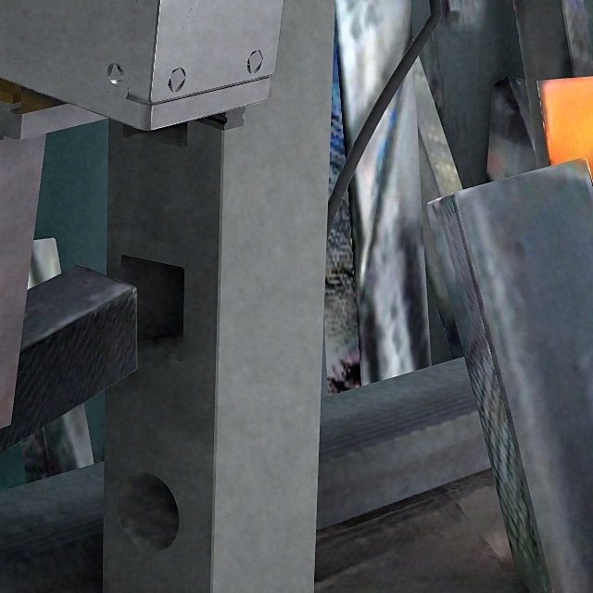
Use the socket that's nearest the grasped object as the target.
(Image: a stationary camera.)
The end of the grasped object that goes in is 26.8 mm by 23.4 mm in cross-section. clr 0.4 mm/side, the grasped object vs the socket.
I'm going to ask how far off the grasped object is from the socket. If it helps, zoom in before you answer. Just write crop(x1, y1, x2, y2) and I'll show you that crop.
crop(0, 210, 230, 440)
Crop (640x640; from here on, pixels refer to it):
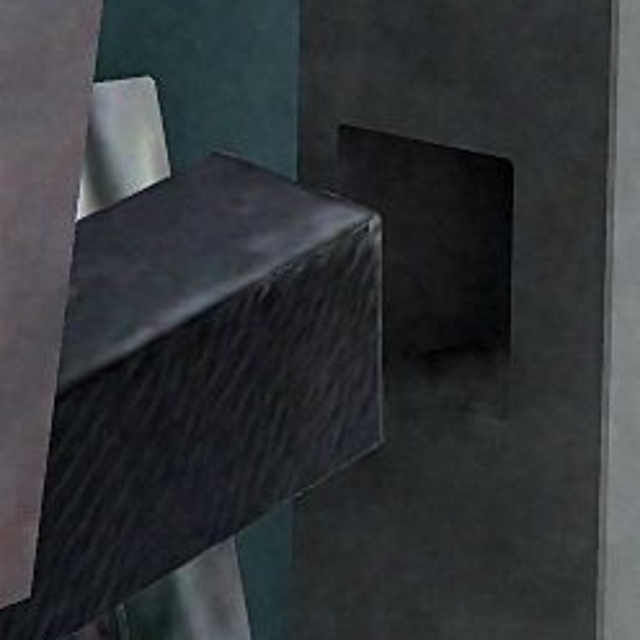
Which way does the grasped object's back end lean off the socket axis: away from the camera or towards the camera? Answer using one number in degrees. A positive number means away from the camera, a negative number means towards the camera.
5
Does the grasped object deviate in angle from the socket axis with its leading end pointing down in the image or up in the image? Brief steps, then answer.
Leading end at [305, 294]
30 mm back along its center line: [95, 410]
If it were straight, that would be at [94, 347]
The difference has a component of 61.1 px down in the image
At about 10.31 px/mm, that's 61.1 / 10.31 = 5.9 mm
Its back end leans asin(5.9 / 30) = 11° that way, so its leading end points up in the image
=> up
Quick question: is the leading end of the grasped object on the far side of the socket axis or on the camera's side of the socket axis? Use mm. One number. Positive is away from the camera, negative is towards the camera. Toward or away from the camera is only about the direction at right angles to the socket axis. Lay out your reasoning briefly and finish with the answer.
Leading end at [305, 294], socket at [422, 271]
Gap along the axis ≈ 17.7 mm
Pushed straight in, it lands at [422, 265]
Its miss has a component of 1.7 px towards the camera
Scale that way ≈ 7.09 px/mm
Offset = 1.7 / 7.09 = 0.2 mm
=> -0.2
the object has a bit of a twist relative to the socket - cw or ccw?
cw
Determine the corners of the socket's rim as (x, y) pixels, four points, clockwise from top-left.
[337, 122], [514, 160], [508, 422], [333, 379]
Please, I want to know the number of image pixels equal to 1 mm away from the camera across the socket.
7.1
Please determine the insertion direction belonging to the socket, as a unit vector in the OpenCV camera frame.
[0.61, -0.16, 0.77]
